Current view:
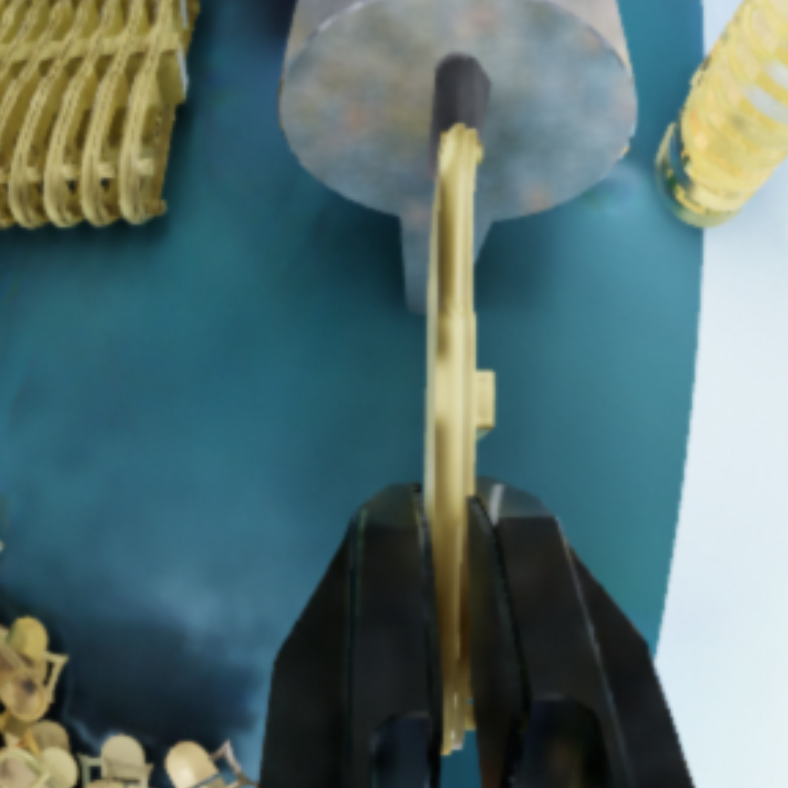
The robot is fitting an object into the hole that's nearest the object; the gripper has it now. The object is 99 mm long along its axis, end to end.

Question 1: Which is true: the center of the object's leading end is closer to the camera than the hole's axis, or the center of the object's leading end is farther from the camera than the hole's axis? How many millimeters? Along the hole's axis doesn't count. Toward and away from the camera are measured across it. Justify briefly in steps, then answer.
Leading end at (456, 140), hole at (457, 125)
Gap along the axis ≈ 3.9 mm
Pushed straight in, it lands at (456, 124)
Its miss has a component of 0.9 px closer to the camera
Scale that way ≈ 3.83 px/mm
Offset = 0.9 / 3.83 = 0.2 mm
Final answer: 0.2 mm closer

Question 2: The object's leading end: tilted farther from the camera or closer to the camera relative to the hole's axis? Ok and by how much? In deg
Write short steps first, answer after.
If it were straight, the object would be seen about 48° from end-on
It's seen about 60° from end-on
Its back end leans 60 - 48 = 12° farther from the camera, so its leading end points closer to the camera
Final answer: 12° closer
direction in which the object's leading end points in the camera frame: [0.02, -1.00, 0.00]
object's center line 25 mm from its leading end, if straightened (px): (455, 262)
